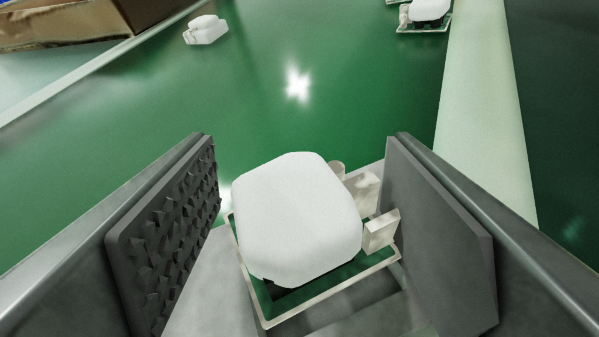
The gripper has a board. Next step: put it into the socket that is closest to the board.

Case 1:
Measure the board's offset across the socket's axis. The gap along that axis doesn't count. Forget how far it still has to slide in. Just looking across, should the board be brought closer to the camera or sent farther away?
closer

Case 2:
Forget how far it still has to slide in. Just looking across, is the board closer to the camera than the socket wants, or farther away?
farther away

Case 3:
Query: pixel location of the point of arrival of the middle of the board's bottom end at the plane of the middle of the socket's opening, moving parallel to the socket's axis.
(312, 249)

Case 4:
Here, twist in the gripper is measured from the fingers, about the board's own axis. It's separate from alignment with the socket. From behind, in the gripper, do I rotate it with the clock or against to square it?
with

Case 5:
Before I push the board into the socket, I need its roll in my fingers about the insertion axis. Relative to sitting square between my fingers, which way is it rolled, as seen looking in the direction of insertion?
Counterclockwise

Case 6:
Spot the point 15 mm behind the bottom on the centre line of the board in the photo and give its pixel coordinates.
(303, 205)

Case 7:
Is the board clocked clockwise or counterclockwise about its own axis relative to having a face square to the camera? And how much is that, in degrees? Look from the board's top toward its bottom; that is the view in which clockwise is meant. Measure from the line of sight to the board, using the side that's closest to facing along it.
20° counterclockwise

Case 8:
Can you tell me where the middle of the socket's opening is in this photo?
(313, 257)

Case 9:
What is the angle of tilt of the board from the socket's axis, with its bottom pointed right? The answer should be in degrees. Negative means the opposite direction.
-5

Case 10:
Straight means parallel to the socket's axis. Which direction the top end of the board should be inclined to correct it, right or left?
It should be inclined to the left.

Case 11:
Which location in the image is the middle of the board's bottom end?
(307, 234)

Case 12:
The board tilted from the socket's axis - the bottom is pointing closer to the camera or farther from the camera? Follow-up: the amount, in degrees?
5° farther

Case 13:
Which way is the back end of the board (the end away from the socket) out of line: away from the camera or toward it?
Toward it

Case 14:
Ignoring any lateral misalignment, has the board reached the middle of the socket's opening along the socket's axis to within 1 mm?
no

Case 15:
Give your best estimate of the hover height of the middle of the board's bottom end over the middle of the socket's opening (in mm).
8.6

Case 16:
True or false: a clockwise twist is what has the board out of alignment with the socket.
False

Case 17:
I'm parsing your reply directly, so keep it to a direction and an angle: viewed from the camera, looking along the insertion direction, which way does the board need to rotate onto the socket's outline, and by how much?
clockwise 5°
